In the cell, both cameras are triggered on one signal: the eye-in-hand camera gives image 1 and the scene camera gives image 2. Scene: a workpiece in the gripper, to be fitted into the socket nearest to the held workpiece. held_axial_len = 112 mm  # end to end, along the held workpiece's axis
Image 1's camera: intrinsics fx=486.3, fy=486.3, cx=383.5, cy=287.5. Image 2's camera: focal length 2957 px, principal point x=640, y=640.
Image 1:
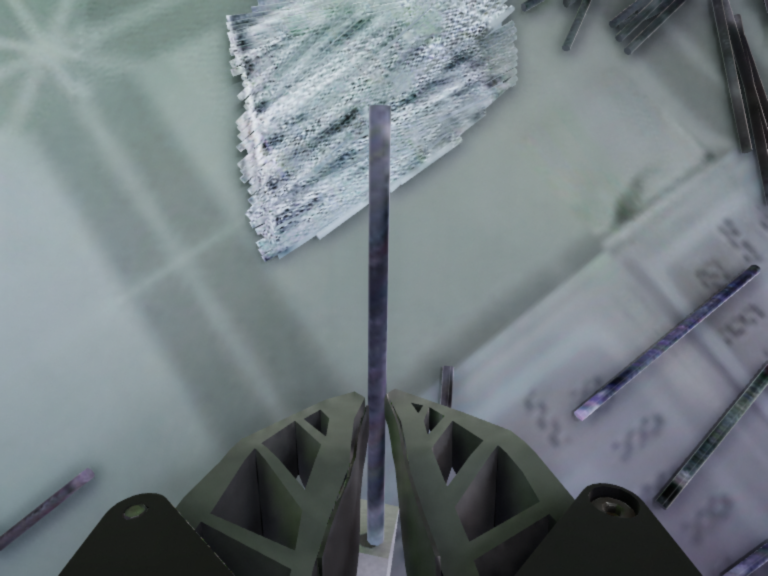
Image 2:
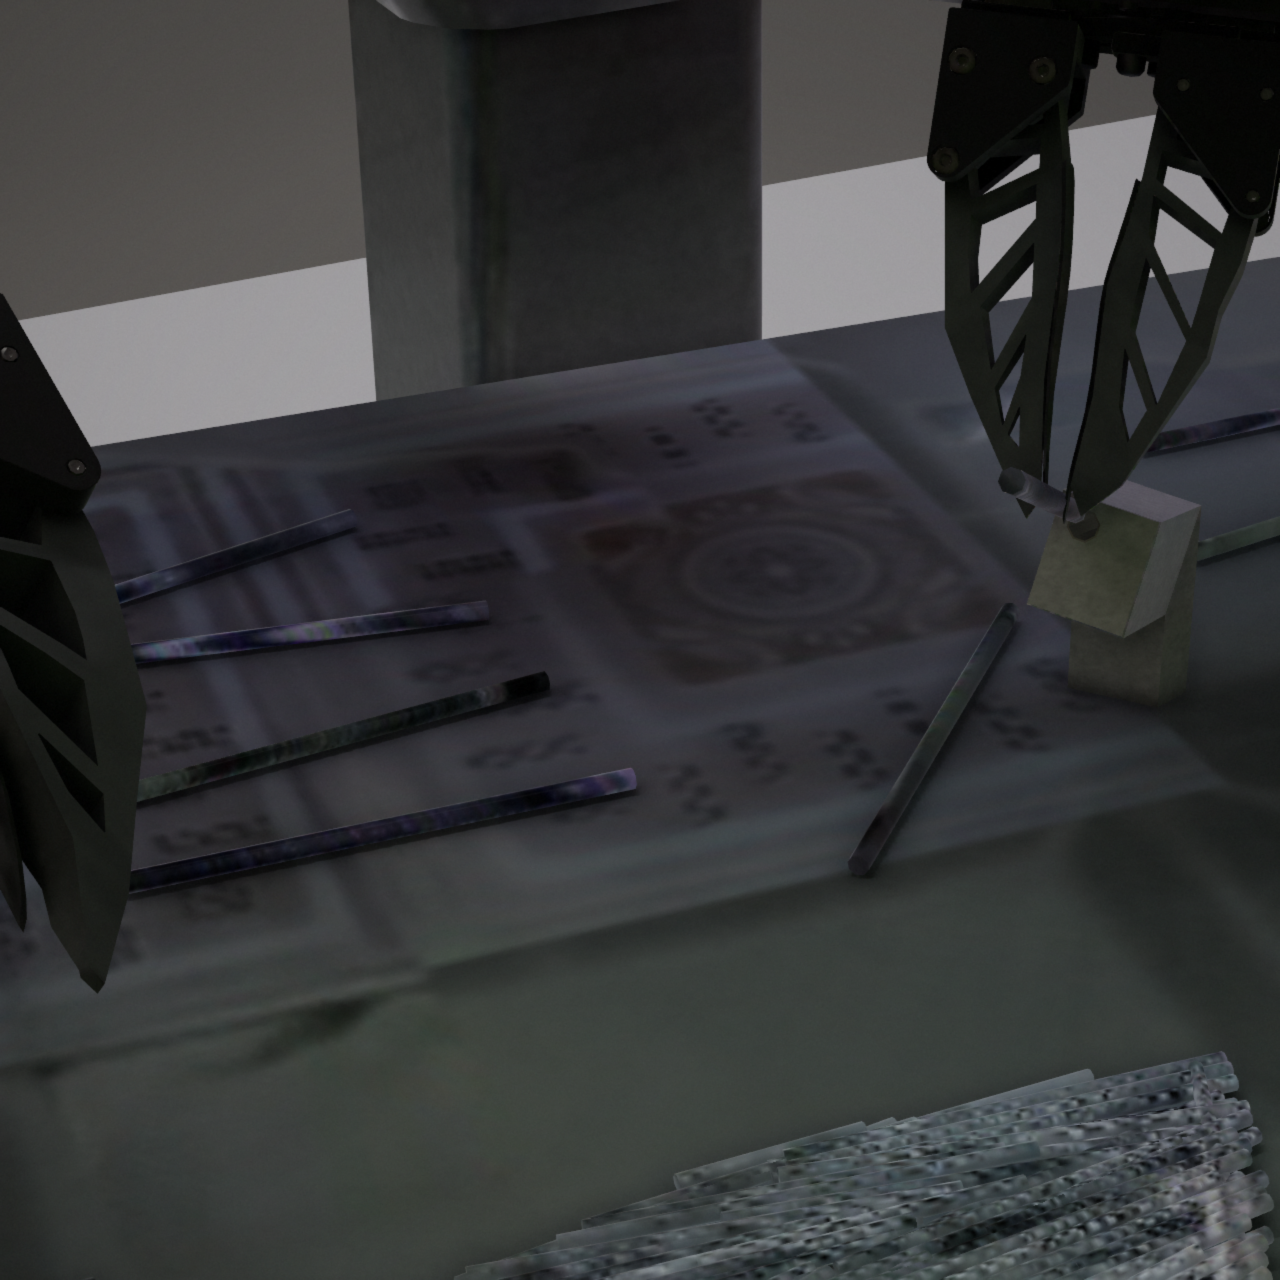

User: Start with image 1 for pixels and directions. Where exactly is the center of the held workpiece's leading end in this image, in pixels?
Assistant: x=375, y=539
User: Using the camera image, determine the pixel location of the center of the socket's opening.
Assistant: x=368, y=540
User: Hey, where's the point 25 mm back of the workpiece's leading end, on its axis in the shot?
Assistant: x=376, y=461
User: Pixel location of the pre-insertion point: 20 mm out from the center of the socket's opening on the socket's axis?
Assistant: x=377, y=474
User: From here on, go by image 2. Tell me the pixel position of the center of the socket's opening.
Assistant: x=1083, y=525
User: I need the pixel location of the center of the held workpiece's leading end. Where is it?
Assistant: x=1074, y=511
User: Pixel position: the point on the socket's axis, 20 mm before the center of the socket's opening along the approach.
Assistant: x=1061, y=534
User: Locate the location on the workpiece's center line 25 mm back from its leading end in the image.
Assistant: x=1062, y=505
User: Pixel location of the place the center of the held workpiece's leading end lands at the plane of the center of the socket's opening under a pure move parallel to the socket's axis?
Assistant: x=1077, y=510
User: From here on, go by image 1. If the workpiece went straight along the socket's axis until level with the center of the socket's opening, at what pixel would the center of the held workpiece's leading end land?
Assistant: x=374, y=547
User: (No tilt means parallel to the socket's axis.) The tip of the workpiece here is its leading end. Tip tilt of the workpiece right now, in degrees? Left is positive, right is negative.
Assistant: -5.7°
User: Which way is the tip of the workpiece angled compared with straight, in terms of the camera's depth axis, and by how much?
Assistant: Away from the camera, 9.1°
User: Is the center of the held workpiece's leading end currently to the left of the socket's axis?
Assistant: no
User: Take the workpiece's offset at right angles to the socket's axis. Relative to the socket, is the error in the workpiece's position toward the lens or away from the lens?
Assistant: Toward the lens
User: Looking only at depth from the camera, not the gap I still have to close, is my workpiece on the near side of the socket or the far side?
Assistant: It's on the near side.
